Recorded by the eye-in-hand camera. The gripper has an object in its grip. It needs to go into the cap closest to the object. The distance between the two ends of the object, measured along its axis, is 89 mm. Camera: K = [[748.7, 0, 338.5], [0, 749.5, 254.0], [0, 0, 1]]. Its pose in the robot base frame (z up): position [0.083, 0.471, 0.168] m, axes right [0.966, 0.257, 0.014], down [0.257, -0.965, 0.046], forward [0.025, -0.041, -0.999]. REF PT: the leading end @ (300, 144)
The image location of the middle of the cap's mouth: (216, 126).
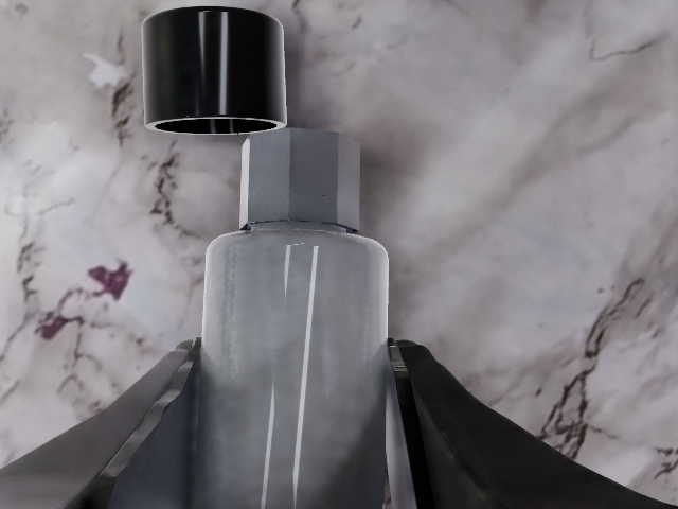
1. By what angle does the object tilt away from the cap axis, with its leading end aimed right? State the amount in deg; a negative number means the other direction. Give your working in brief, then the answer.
Leading end at (300, 144)
50 mm back along its center line: (293, 410)
If it were straight, that would be at (309, 402)
The difference has a component of 18.7 px left
At about 5.29 px/mm, that's 18.7 / 5.29 = 3.5 mm
Its tail end leans asin(3.5 / 50) = 4° that way, so its leading end points right
=> +4

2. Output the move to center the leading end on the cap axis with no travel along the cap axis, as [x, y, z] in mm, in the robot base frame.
[-16.1, -4.8, -6.5]

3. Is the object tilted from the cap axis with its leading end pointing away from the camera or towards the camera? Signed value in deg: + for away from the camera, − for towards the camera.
+10

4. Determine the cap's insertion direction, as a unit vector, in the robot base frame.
[-0.29, 0.96, 0.00]

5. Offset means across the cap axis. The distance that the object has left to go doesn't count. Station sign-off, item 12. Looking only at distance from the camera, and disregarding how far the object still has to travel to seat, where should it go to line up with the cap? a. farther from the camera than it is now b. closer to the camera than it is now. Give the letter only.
a

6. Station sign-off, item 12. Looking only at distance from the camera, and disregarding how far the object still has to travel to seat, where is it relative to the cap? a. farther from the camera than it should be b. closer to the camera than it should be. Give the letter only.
b

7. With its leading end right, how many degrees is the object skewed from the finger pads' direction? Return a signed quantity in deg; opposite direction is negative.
+2

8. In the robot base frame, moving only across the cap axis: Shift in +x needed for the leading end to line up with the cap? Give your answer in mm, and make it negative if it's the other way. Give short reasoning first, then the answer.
Move right ≈ -16.2 mm, along [0.95, 0.29, -0.09]
Move away from the camera ≈ 8.0 mm, along [-0.09, -0.03, -1.00]
x: -16.2 × 0.95 + 8.0 × -0.09 = -16.1 mm
=> -16.1
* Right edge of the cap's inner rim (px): (278, 125)
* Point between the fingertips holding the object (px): (293, 337)
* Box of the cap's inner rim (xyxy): [154, 118, 277, 133]
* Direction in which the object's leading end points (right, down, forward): [0.02, -0.99, 0.13]
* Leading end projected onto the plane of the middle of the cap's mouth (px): (300, 119)
